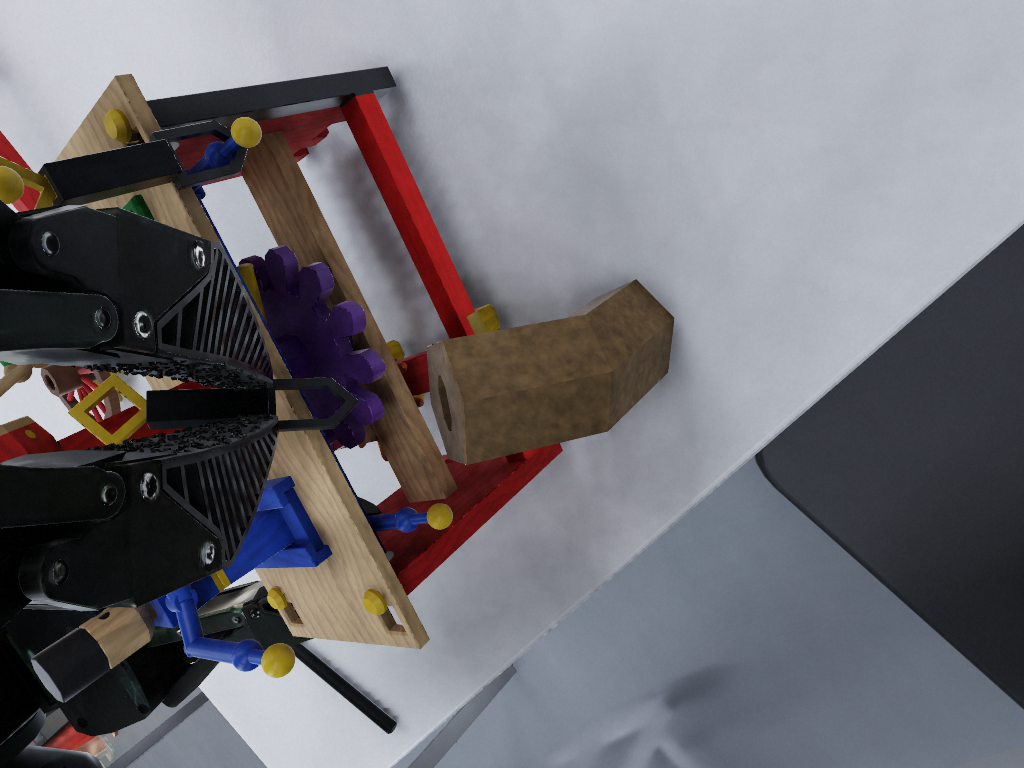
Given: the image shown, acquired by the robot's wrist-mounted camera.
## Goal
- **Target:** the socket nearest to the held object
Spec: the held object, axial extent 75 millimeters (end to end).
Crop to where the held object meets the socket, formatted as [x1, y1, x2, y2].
[90, 90, 500, 500]
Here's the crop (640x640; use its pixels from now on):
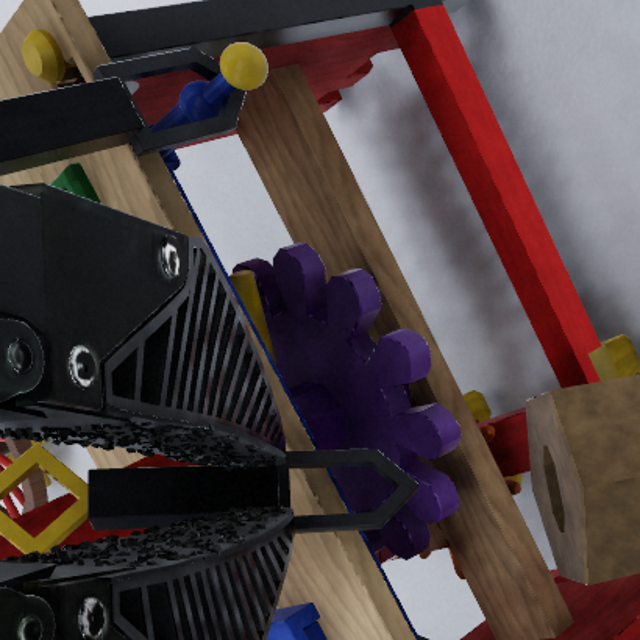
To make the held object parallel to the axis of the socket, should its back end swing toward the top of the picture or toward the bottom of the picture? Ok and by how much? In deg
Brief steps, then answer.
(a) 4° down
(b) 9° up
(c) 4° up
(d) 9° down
Leading end at x=418, y=487
50 mm back along its center line: x=130, y=498
If it were straight, that would be at x=136, y=543
The difference has a component of 44.7 px toward the top of the picture
At about 5.66 px/mm, that's 44.7 / 5.66 = 7.9 mm
Its back end leans asin(7.9 / 50) = 9° that way, so its leading end points toward the bottom of the picture
=> d
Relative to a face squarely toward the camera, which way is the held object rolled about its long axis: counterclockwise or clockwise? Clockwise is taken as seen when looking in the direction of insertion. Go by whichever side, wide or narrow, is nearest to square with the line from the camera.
counterclockwise
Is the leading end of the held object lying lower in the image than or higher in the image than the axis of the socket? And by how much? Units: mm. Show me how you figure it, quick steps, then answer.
Leading end at x=418, y=487, socket at x=553, y=488
Gap along the axis ≈ 26.4 mm
Pushed straight in, it lands at x=550, y=460
Its miss has a component of 28.3 px toward the top of the picture
Scale that way ≈ 5.01 px/mm
Offset = 28.3 / 5.01 = 5.6 mm
=> higher, 5.6 mm
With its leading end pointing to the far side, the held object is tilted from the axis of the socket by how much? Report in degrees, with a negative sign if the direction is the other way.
2
